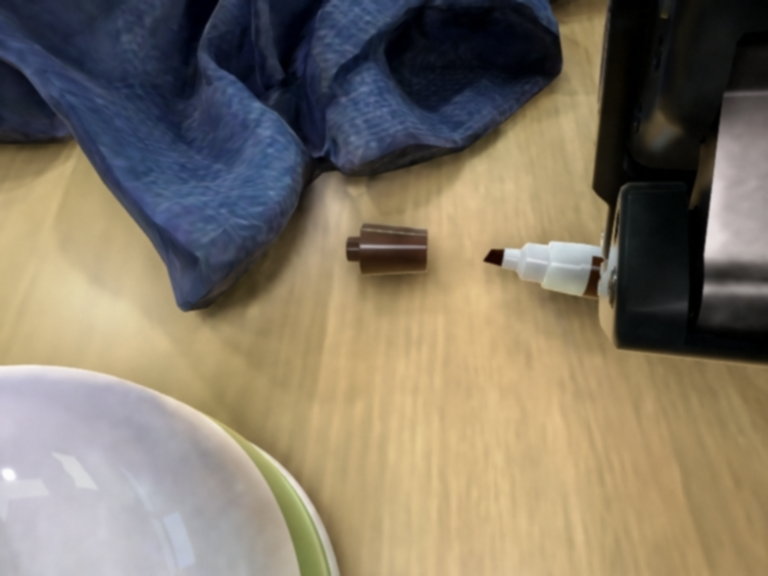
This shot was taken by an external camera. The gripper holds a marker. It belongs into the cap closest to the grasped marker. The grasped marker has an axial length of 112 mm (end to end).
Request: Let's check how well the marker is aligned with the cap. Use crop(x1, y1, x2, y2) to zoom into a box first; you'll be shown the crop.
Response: crop(380, 170, 590, 380)
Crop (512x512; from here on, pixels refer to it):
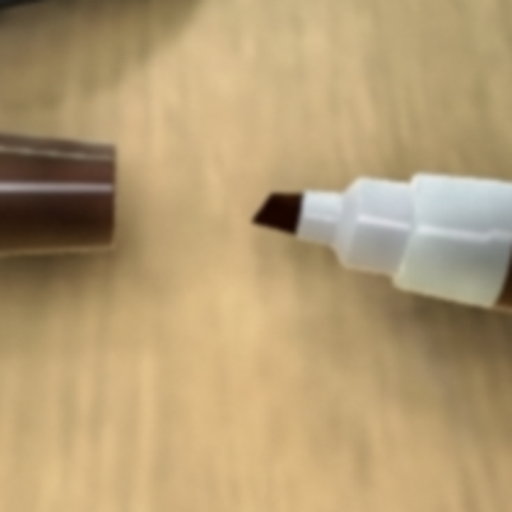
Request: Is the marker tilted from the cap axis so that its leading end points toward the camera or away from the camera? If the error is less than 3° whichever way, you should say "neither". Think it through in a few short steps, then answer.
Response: If it were straight, the marker would be seen about 96° from end-on
It's seen about 89° from end-on
Its back end leans 96 - 89 = 7° toward the camera, so its leading end points away from the camera
Answer: Away
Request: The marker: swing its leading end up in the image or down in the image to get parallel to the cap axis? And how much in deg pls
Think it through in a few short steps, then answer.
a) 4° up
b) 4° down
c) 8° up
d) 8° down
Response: Leading end at [253, 210]
30 mm back along its center line: [475, 244]
If it were straight, that would be at [473, 214]
The difference has a component of 30.0 px down in the image
At about 7.31 px/mm, that's 30.0 / 7.31 = 4.1 mm
Its back end leans asin(4.1 / 30) = 8° that way, so its leading end points up in the image
Answer: d
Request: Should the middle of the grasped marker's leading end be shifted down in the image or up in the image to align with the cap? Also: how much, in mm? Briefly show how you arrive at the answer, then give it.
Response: Leading end at [253, 210], cap at [114, 196]
Gap along the axis ≈ 19.5 mm
Pushed straight in, it lands at [114, 207]
Its miss has a component of 11.3 px down in the image
Scale that way ≈ 6.96 px/mm
Offset = 11.3 / 6.96 = 1.6 mm
Answer: 1.6 mm up
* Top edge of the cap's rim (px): [116, 147]
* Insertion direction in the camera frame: [-1.00, -0.03, 0.09]
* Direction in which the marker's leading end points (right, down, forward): [-0.97, -0.17, 0.19]
